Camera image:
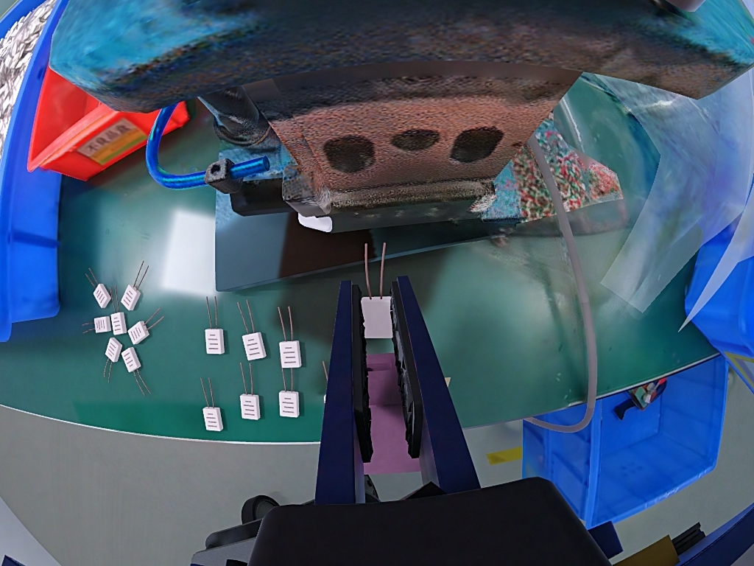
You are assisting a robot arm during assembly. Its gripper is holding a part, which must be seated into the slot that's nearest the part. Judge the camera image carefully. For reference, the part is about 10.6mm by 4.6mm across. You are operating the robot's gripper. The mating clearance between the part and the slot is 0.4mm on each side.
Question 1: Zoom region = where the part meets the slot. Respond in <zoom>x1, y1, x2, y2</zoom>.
<zoom>270, 250, 480, 460</zoom>
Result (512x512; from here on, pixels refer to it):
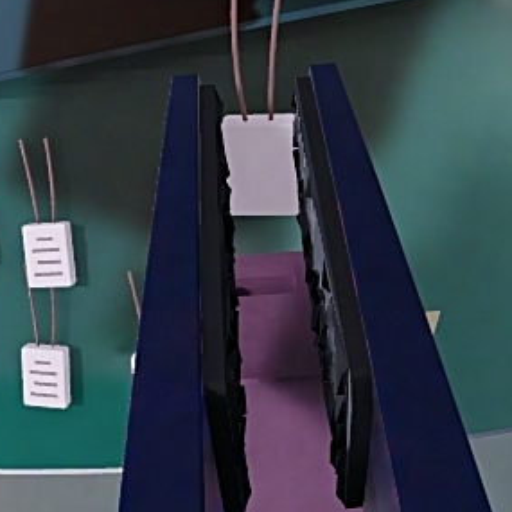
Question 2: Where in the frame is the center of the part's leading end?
(265, 209)
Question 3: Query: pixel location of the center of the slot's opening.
(261, 285)
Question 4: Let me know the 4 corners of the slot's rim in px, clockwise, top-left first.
(227, 278), (296, 274), (297, 292), (226, 297)
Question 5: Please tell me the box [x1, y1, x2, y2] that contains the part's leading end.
[228, 201, 302, 216]
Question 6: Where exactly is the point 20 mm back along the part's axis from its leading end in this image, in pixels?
(255, 83)
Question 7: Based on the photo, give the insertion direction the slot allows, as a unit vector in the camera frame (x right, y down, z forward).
[0.08, 0.94, 0.33]
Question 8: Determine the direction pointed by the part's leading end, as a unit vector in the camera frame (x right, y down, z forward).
[0.07, 0.93, 0.35]
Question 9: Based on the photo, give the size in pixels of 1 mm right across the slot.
6.1
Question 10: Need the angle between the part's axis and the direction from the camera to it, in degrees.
61
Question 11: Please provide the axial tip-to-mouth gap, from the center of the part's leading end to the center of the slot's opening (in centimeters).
1.66
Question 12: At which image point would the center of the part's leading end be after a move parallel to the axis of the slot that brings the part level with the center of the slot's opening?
(274, 300)
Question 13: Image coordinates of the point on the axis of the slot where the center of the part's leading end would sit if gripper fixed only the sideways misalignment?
(252, 196)
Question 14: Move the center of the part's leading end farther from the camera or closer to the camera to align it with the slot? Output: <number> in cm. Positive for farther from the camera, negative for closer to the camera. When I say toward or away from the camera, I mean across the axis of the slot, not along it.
+0.47
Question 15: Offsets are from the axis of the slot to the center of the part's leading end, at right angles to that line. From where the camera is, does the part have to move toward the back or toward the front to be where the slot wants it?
back
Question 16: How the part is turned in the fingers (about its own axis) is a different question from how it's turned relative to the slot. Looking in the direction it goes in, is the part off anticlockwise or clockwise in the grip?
clockwise
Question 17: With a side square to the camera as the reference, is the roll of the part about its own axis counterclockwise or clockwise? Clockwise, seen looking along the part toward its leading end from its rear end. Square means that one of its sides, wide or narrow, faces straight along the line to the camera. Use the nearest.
Clockwise
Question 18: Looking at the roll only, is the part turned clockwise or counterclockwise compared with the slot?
Clockwise
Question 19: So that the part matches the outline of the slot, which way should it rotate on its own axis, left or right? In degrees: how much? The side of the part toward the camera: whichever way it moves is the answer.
6° right
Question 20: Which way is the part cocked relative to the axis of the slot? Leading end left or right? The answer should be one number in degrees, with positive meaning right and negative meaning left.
-1
